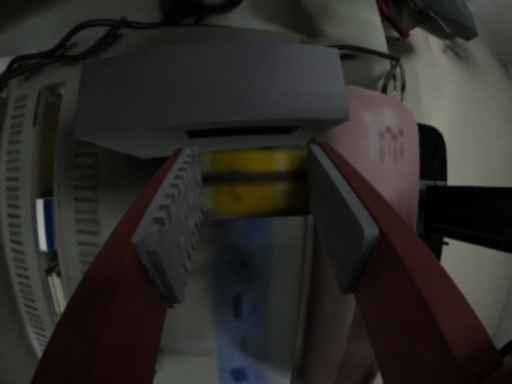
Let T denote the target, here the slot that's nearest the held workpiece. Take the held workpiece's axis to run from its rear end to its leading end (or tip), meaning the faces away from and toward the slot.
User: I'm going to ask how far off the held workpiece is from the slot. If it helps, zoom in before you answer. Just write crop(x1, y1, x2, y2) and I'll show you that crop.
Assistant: crop(90, 0, 380, 290)
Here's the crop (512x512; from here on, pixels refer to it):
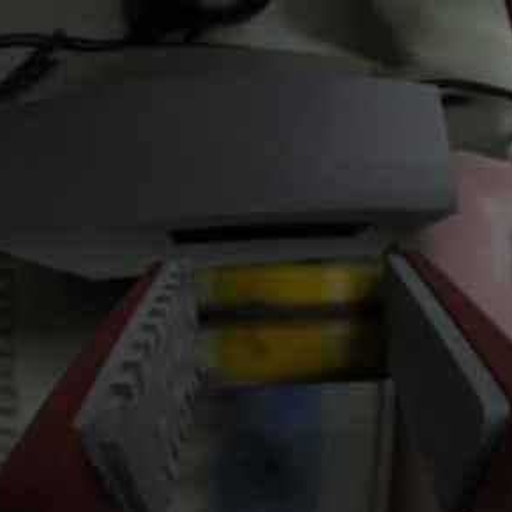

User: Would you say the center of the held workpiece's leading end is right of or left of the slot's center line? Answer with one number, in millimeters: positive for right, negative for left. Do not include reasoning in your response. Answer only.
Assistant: +3

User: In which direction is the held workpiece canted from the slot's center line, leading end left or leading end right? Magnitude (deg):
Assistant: 0°

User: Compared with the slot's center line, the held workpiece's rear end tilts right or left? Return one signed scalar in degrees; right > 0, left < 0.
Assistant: 0

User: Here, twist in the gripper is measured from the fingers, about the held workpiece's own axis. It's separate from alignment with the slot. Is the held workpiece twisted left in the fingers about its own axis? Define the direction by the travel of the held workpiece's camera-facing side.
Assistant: yes

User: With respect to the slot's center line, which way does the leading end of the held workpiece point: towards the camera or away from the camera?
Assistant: away

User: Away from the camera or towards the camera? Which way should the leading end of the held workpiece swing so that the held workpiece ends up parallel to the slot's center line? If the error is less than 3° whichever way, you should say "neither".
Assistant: towards

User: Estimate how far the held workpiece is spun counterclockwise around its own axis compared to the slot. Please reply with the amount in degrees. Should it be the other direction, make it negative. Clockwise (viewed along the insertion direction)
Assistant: +9

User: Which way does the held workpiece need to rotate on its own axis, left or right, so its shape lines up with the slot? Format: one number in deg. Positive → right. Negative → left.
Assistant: +9

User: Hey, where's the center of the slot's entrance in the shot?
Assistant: (267, 232)

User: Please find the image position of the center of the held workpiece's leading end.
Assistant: (287, 265)

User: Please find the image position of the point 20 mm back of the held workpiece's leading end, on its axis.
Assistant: (294, 370)

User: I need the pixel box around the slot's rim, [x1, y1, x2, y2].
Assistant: [161, 221, 375, 245]

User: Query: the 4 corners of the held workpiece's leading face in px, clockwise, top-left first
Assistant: (191, 268), (382, 253), (373, 265), (205, 277)

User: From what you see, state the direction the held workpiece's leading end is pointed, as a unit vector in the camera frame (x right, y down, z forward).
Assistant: [-0.07, -1.00, 0.03]

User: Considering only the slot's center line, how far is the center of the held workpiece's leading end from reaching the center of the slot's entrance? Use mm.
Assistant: 7 mm

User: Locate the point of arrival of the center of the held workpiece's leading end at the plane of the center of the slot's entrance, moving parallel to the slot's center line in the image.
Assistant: (285, 231)
